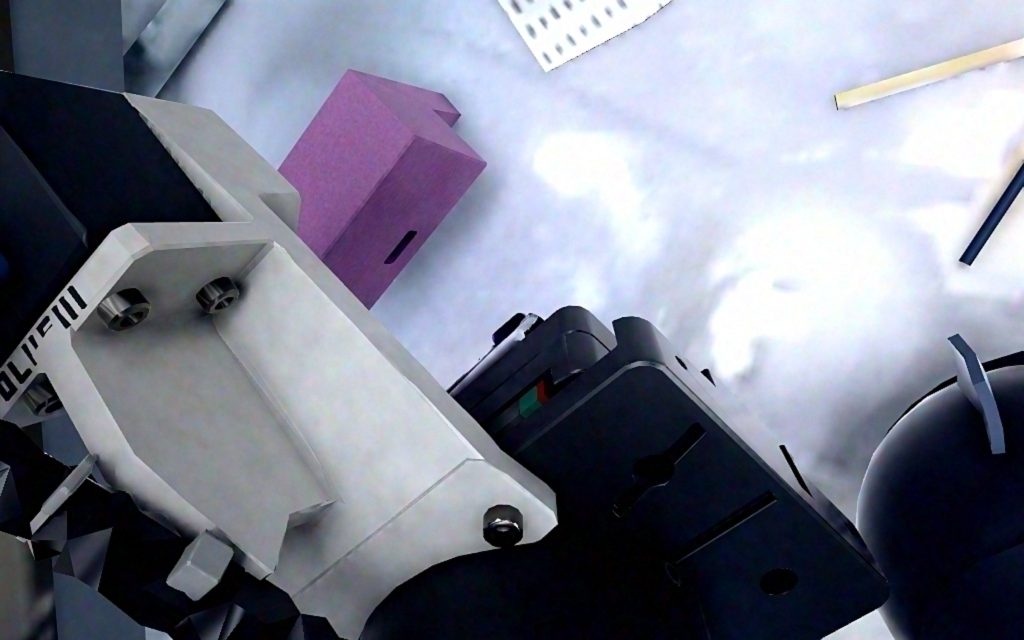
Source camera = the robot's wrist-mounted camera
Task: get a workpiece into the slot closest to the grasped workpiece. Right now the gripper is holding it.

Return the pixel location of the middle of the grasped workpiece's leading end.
(506, 323)
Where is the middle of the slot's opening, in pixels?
(400, 247)
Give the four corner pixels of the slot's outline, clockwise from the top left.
(409, 230), (418, 231), (392, 264), (382, 263)
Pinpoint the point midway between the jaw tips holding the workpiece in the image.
(526, 346)
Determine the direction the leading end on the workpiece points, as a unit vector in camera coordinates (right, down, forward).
[-0.54, -0.78, 0.31]
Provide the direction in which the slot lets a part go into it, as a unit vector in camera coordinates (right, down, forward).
[-0.67, -0.70, 0.23]
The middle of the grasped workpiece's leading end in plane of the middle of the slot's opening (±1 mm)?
no
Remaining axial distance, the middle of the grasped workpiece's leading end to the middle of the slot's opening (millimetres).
44.7 mm
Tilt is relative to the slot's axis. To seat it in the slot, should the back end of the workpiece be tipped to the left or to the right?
right
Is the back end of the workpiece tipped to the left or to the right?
left
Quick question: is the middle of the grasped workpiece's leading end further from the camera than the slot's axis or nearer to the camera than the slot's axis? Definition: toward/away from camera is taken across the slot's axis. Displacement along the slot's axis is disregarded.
nearer
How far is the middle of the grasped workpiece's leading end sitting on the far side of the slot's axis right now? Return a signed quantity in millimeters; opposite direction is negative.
-8.9
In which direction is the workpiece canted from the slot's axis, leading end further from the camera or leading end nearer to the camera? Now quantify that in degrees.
4° further
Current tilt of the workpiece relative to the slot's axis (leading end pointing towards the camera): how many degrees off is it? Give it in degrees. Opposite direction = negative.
-4
